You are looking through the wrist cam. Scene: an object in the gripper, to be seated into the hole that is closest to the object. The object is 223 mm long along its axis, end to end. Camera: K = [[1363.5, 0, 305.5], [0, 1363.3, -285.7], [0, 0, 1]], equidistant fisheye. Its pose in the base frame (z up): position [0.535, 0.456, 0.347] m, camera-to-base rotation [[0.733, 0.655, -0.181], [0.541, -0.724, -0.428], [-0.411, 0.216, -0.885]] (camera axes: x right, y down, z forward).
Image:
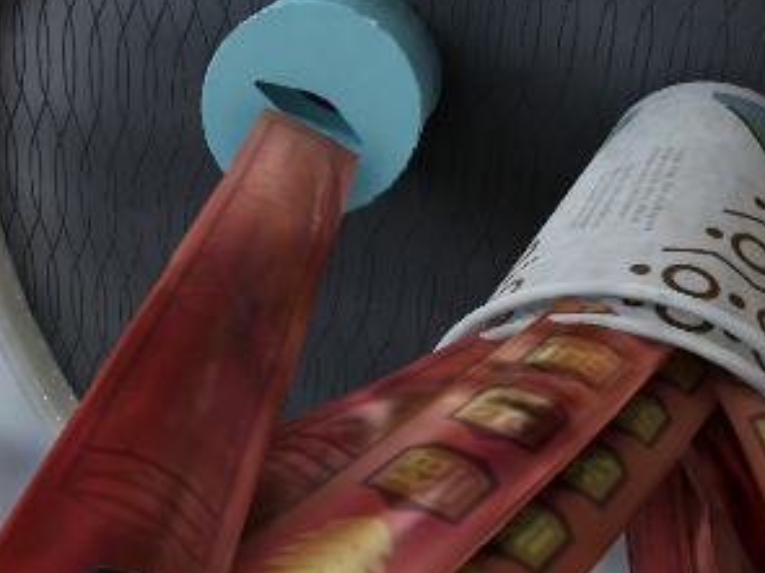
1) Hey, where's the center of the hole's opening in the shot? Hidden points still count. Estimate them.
(310, 110)
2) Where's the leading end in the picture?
(312, 130)
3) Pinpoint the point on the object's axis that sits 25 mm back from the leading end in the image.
(299, 160)
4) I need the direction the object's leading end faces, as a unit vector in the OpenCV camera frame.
[0.12, 0.03, 0.99]
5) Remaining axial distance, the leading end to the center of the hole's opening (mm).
Hard to tell from nearly end-on: about 0 to 30 mm. A look from the side would help.
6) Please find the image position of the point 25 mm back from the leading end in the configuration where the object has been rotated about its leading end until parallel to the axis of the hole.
(296, 152)
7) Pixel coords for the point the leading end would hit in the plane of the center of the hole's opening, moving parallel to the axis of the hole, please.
(313, 129)
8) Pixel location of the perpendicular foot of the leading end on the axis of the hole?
(309, 111)
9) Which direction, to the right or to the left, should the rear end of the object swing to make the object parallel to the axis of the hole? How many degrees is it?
1.4 deg left
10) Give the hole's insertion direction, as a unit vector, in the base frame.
[0.00, -0.42, -0.91]
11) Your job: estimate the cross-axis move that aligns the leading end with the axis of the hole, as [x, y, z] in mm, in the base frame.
[-3.7, 2.6, -1.2]
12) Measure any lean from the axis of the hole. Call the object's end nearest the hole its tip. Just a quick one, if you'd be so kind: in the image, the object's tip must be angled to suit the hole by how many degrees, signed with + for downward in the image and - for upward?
+4.5°
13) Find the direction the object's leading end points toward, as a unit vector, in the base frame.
[-0.07, -0.38, -0.92]
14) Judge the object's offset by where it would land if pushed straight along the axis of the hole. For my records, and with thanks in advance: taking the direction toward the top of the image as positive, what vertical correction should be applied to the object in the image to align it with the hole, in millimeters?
+4.6 mm
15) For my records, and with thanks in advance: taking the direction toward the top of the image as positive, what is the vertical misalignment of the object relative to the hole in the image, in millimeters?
-4.6 mm
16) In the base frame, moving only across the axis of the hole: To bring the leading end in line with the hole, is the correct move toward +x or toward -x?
-x
